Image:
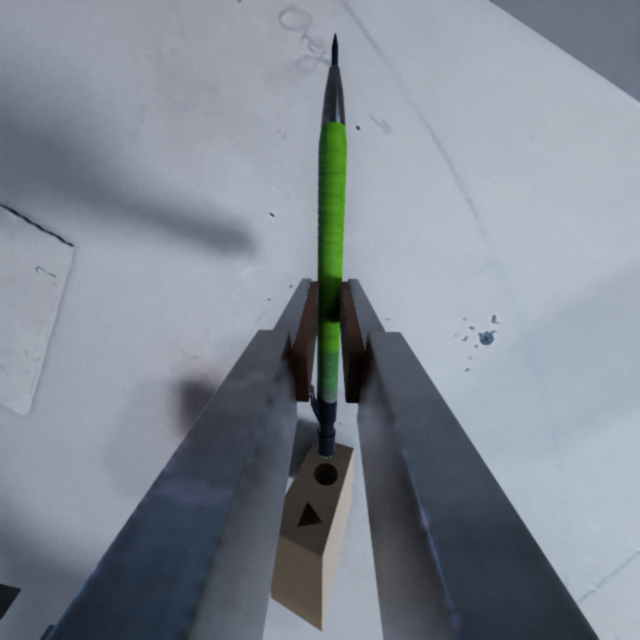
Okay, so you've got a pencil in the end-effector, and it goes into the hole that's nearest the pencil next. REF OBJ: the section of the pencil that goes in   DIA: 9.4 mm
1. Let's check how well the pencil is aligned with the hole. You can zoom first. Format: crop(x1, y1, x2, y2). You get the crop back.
crop(230, 370, 420, 560)
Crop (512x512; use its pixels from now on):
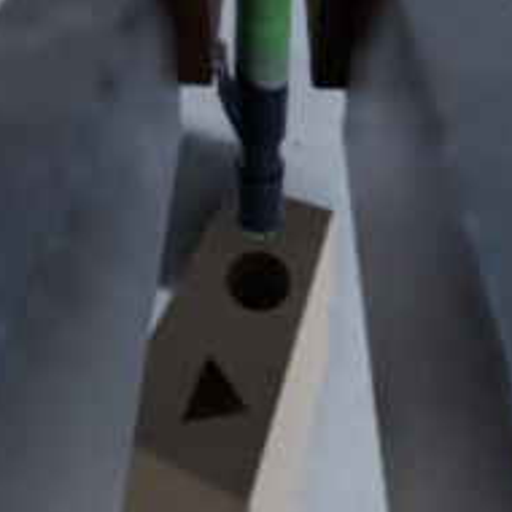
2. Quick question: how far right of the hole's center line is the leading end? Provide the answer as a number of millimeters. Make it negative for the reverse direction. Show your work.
Leading end at (258, 215), hole at (258, 279)
Gap along the axis ≈ 20.9 mm
Pushed straight in, it lands at (257, 306)
Its miss has a component of 0.8 px left
Scale that way ≈ 4.91 px/mm
Offset = 0.8 / 4.91 = 0.2 mm
Answer: -0.2
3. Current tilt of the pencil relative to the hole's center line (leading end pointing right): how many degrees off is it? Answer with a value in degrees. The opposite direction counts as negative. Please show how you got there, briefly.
Leading end at (258, 215)
30 mm back along its center line: (261, 83)
If it were straight, that would be at (260, 73)
The difference has a component of 1.1 px right
At about 5.61 px/mm, that's 1.1 / 5.61 = 0.2 mm
Its tail end leans asin(0.2 / 30) = 0° that way
Answer: 0
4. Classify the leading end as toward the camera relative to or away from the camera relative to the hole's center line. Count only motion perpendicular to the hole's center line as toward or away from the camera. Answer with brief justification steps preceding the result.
Leading end at (258, 215), hole at (258, 279)
Gap along the axis ≈ 20.9 mm
Pushed straight in, it lands at (257, 306)
Its miss has a component of 26.5 px toward the camera
Scale that way ≈ 4.67 px/mm
Offset = 26.5 / 4.67 = 5.7 mm
Answer: toward
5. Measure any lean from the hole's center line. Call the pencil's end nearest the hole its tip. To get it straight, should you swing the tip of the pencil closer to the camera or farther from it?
closer
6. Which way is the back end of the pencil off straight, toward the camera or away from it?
Toward the camera, by 6°.
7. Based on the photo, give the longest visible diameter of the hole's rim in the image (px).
65 px
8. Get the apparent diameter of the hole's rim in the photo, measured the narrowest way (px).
59 px
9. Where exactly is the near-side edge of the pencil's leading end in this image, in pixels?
(258, 238)
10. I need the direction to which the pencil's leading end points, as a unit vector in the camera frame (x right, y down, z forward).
[-0.01, 0.96, 0.29]
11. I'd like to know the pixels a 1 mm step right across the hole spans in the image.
4.8
